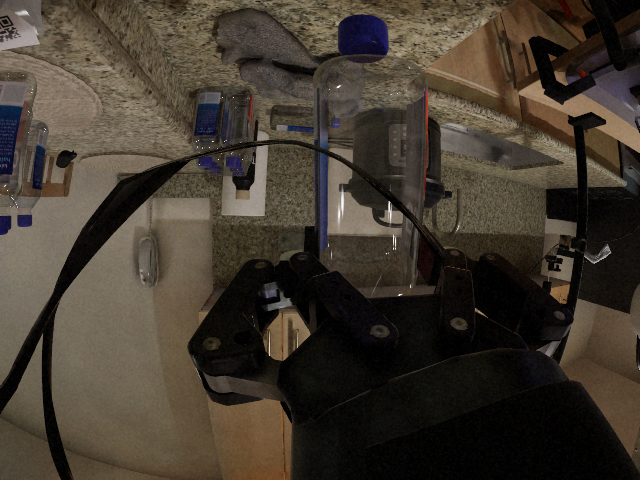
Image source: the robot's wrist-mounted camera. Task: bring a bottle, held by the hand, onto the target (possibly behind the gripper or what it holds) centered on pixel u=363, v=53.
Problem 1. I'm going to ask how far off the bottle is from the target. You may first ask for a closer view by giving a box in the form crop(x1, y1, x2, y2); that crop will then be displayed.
crop(210, 0, 470, 260)
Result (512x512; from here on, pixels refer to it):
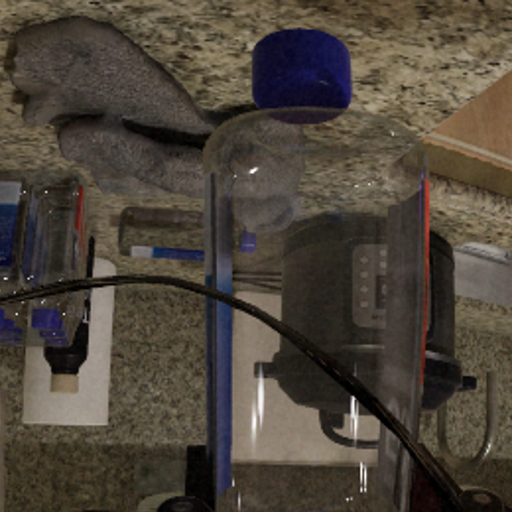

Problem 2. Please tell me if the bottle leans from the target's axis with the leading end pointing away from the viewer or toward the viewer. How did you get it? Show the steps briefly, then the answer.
If it were straight, the bottle would be seen about 59° from end-on
It's seen about 73° from end-on
Its tail end leans 73 - 59 = 14° away from the viewer, so its leading end points toward the viewer
Final answer: Toward

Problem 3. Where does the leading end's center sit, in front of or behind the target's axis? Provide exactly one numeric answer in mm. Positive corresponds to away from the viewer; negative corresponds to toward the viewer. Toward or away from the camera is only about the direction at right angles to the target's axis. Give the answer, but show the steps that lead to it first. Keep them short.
Leading end at (312, 131), target at (302, 105)
Gap along the axis ≈ 11.6 mm
Pushed straight on, it lands at (312, 100)
Its miss has a component of 5.8 px toward the viewer
Scale that way ≈ 1.73 px/mm
Offset = 5.8 / 1.73 = 3.4 mm
Final answer: -3.4

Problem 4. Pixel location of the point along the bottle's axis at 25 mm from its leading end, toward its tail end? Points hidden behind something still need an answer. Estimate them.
(314, 211)

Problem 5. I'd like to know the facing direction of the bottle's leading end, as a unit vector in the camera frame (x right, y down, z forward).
[-0.01, -0.95, -0.32]

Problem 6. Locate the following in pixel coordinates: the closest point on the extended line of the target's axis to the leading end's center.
(302, 136)
